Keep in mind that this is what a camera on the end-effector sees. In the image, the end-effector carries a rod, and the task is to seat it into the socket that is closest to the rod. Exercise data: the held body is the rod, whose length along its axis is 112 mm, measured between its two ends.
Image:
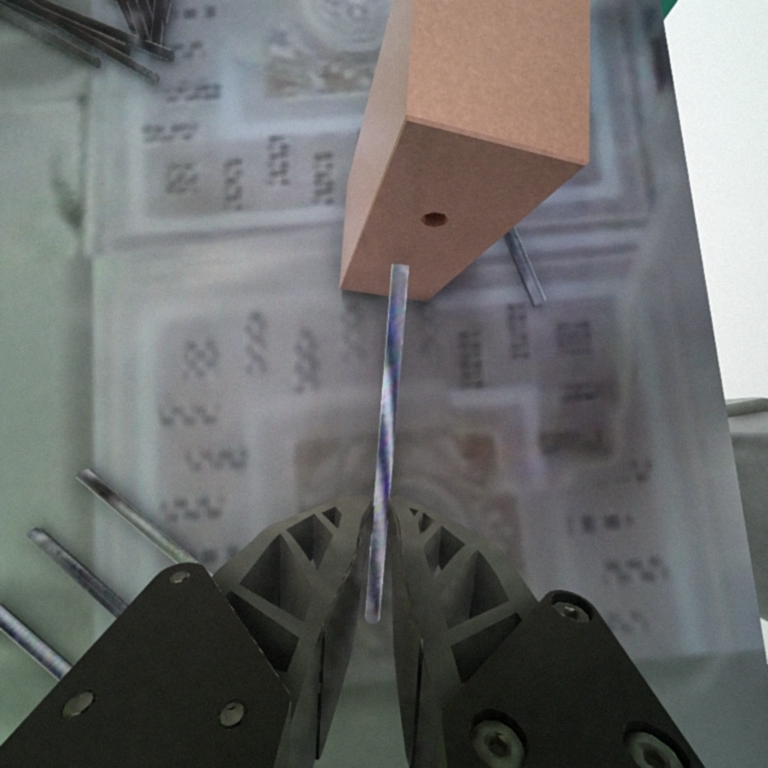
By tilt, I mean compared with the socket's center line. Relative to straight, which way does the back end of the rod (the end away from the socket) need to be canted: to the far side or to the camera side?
Camera side

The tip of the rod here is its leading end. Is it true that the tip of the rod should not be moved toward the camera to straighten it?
Yes

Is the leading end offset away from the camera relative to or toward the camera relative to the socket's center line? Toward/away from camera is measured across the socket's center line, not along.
away

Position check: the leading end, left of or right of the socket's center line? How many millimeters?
8 mm left

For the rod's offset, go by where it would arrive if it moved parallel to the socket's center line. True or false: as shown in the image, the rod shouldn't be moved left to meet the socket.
True

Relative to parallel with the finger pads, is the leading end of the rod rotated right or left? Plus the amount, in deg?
1° right

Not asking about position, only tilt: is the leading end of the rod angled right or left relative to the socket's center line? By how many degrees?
2° right

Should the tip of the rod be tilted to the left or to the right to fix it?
The tip should be tilted to the left.
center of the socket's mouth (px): x=434, y=219
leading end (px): x=400, y=265
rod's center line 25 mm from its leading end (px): x=393, y=355
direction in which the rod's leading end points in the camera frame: [0.07, -0.98, -0.19]
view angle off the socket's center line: 61°
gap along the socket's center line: 10 mm
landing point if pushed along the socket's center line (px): x=402, y=230
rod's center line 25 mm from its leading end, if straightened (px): x=395, y=355
